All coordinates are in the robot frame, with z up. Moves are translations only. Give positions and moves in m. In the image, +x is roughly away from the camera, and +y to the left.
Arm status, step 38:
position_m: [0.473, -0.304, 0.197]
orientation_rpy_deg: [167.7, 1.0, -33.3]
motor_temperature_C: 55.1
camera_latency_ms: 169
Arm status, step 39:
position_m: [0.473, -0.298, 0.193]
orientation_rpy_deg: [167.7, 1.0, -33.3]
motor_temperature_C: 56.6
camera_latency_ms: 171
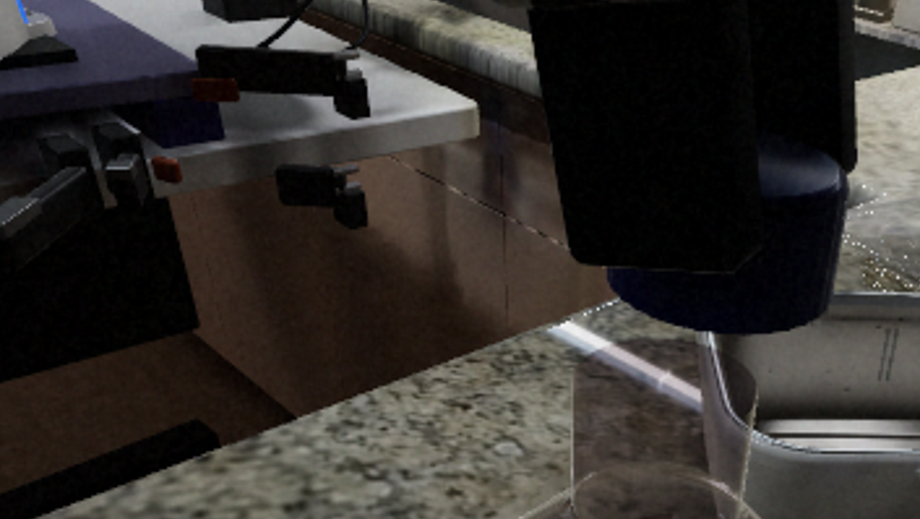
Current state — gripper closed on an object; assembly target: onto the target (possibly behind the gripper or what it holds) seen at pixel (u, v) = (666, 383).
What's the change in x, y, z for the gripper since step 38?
[0.000, 0.006, -0.004]
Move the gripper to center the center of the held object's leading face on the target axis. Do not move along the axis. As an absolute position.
[0.467, -0.291, 0.193]
